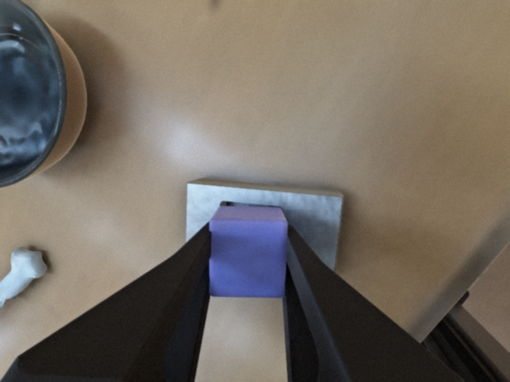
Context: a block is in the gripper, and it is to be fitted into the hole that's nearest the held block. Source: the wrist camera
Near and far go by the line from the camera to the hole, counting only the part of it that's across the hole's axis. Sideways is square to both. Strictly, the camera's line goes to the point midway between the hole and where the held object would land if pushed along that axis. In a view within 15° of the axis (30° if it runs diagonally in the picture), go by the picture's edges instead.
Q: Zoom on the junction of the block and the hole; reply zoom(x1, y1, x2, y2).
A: zoom(200, 180, 340, 320)
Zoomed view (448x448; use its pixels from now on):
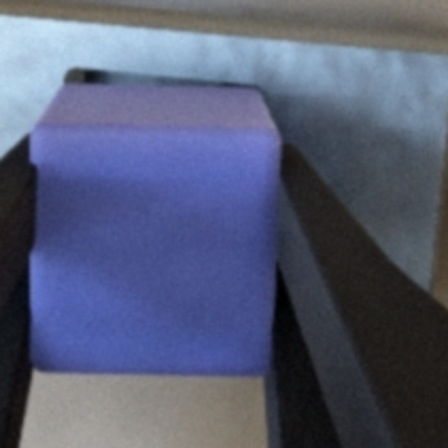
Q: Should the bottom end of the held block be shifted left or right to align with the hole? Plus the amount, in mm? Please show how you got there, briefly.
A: Leading end at (157,187), hole at (158,181)
Gap along the axis ≈ 3.2 mm
Pushed straight in, it lands at (161,180)
Its miss has a component of 1.9 px right
Scale that way ≈ 6.85 px/mm
Offset = 1.9 / 6.85 = 0.3 mm
Answer: Left, 0.3 mm
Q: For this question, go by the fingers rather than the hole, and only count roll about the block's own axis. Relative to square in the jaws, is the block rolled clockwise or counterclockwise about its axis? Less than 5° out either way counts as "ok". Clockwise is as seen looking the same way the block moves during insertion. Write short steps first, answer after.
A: Across its leading end, its midline runs from (57,184) to (256,189)
Square in the fingers, that would run from (57,181) to (256,192)
So it's rolled about 2° counterclockwise
Answer: ok
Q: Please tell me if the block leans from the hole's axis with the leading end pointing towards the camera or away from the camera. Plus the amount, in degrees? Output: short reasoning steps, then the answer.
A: Leading end at (157,187)
20 mm back along its center line: (154,237)
If it were straight, that would be at (125,238)
The difference has a component of 14.6 px towards the camera
At about 7.69 px/mm, that's 14.6 / 7.69 = 1.9 mm
Its rear end leans asin(1.9 / 20) = 5° that way, so its leading end points away from the camera
Answer: Away, 5°
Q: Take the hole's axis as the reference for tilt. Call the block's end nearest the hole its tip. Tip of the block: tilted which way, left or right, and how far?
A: 8° to the left
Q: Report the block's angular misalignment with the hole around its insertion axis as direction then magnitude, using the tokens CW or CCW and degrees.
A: CCW 2
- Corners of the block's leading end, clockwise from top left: (58,81), (260,86), (253,289), (57,284)
